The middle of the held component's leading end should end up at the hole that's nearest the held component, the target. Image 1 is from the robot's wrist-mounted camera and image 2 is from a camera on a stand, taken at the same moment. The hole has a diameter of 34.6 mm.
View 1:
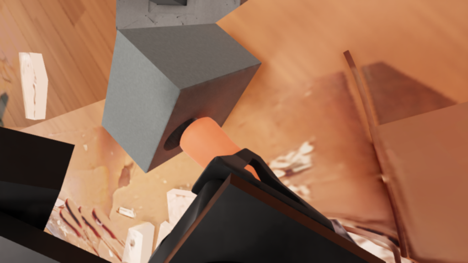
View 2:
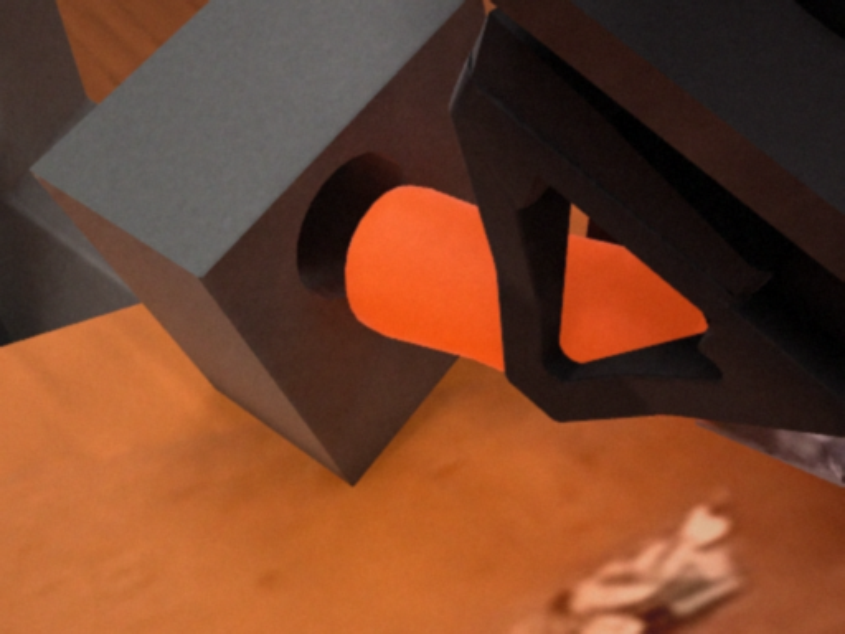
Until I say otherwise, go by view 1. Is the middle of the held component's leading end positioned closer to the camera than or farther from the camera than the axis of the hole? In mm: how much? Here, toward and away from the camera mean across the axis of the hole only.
Farther, 5 mm
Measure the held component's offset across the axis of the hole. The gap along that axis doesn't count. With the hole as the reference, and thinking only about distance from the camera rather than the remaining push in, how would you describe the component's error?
Further from the camera than the target
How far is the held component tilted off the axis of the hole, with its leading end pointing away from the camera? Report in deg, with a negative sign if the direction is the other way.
9
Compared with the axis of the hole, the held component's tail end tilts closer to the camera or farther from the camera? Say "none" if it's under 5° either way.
Closer
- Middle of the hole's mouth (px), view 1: (181, 134)
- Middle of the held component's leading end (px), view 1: (194, 131)
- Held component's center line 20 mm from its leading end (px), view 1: (211, 148)
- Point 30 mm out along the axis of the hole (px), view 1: (208, 161)
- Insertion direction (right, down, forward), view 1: [-0.71, -0.68, 0.19]
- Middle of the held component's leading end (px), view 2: (387, 255)
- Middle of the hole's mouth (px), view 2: (354, 227)
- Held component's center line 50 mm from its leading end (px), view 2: (581, 318)
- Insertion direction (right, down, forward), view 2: [-0.75, -0.43, 0.50]
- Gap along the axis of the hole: 4 mm
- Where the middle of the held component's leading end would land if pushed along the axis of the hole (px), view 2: (373, 248)
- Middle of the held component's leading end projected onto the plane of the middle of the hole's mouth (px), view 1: (191, 128)
